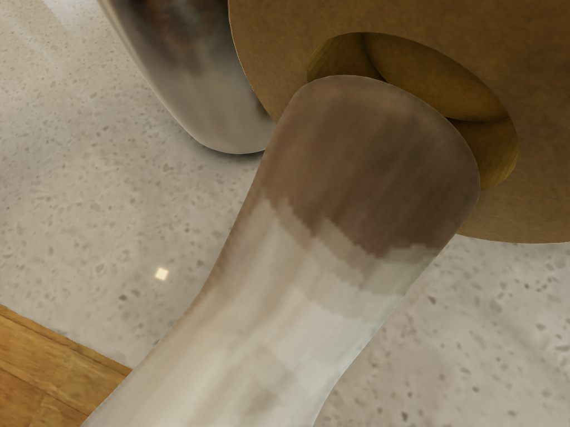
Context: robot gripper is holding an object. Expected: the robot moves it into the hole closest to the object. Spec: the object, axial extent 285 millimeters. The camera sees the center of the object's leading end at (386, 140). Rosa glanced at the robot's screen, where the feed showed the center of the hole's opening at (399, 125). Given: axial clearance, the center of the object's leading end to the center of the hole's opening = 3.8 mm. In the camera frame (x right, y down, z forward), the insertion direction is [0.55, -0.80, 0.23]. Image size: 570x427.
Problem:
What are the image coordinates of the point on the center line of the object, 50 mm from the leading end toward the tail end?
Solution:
(266, 328)
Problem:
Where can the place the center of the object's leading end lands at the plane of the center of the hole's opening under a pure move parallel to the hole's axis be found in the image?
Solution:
(394, 128)
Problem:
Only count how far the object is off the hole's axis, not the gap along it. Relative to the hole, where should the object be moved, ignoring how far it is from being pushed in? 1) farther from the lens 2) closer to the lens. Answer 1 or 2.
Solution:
2
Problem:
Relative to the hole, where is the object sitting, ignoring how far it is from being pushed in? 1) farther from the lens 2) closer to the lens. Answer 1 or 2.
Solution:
1
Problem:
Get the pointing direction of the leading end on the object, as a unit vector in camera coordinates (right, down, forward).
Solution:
[0.55, -0.81, 0.22]
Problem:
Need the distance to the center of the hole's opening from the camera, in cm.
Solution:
8.6 cm
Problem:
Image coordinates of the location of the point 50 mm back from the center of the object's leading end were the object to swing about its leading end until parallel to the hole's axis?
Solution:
(266, 327)
